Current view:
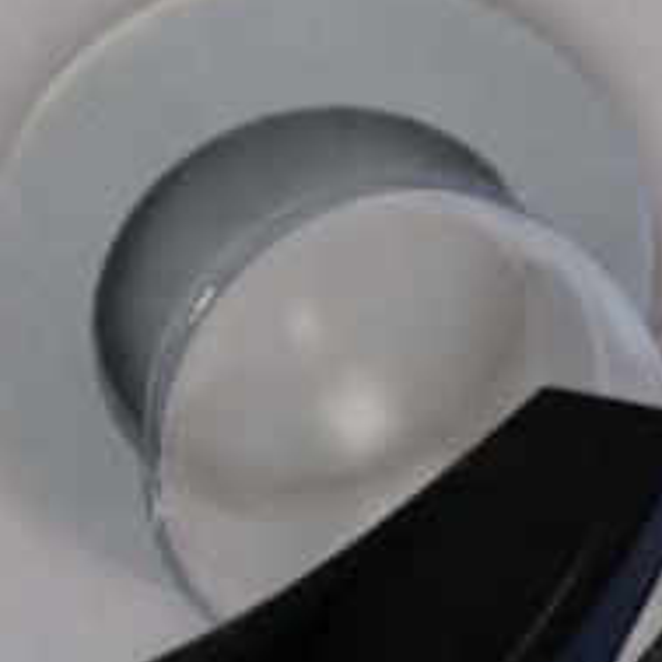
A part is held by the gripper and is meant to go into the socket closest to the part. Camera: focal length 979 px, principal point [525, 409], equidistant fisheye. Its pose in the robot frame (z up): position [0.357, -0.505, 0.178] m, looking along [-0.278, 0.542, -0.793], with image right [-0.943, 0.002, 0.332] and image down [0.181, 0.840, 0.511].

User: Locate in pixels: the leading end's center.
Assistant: [365, 412]
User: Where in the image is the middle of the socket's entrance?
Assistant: [326, 336]
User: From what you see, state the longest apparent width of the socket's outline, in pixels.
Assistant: 461
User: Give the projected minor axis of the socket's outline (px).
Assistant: 408
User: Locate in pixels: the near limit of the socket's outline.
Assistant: [249, 121]
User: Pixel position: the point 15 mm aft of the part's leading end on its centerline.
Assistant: [403, 441]
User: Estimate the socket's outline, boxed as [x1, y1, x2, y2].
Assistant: [92, 107, 546, 523]
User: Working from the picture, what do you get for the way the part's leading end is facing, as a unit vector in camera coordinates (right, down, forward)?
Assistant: [-0.55, -0.32, 0.77]
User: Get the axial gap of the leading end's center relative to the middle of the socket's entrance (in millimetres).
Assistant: 12.7
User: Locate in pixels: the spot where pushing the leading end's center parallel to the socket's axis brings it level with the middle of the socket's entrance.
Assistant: [352, 377]
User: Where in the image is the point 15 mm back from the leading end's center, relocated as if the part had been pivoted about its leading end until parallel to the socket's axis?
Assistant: [383, 458]
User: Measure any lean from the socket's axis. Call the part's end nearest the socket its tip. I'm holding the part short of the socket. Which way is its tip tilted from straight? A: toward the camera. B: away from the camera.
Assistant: B
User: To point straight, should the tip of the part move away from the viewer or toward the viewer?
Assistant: toward
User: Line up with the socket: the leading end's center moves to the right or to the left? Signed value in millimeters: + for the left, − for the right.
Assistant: +1.9
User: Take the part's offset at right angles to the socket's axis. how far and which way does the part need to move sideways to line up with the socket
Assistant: 1.9 mm left
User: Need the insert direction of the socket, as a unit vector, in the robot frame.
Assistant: [0.00, 0.00, -1.00]
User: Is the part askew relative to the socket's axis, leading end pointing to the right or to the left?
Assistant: Left
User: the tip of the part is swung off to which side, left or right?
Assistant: left
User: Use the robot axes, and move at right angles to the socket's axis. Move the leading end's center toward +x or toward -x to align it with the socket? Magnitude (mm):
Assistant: 4.0 mm +x
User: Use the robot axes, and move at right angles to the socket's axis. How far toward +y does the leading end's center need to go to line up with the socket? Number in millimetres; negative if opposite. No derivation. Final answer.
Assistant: -9.6
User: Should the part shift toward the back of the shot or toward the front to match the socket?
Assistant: Toward the front
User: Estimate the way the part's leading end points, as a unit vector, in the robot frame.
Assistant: [0.25, 0.15, -0.96]
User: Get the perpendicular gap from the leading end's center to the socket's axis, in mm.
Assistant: 10.4
